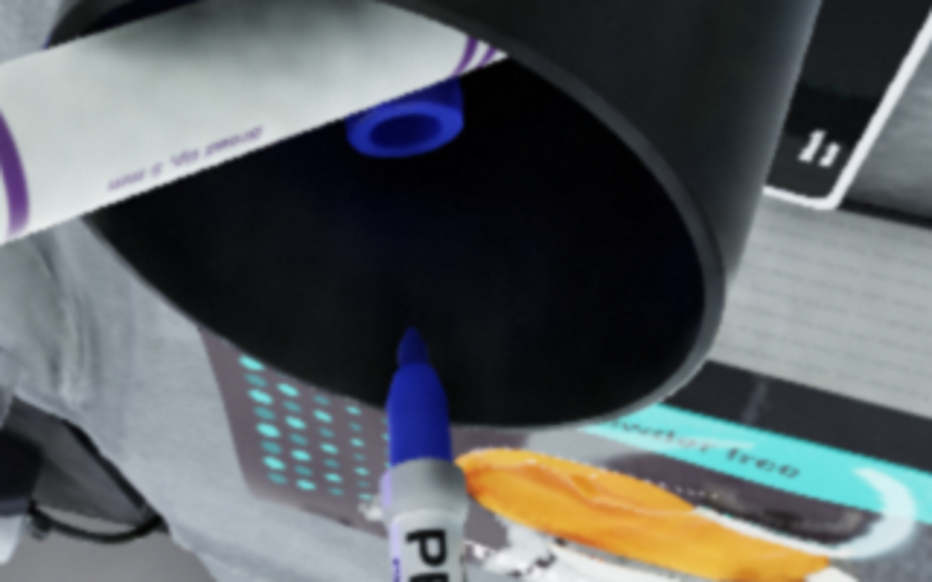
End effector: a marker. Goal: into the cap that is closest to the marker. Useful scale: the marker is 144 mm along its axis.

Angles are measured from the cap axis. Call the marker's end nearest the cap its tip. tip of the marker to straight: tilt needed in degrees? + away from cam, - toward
-18°
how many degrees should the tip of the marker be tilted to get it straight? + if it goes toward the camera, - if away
+18°
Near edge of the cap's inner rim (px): (404, 115)
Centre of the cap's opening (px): (405, 132)
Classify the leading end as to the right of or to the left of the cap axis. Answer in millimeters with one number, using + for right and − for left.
-1.5
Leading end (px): (411, 330)
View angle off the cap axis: 67°
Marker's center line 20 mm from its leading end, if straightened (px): (424, 476)
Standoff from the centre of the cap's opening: 26.2 mm
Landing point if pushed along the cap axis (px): (394, 133)
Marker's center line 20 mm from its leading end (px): (420, 460)
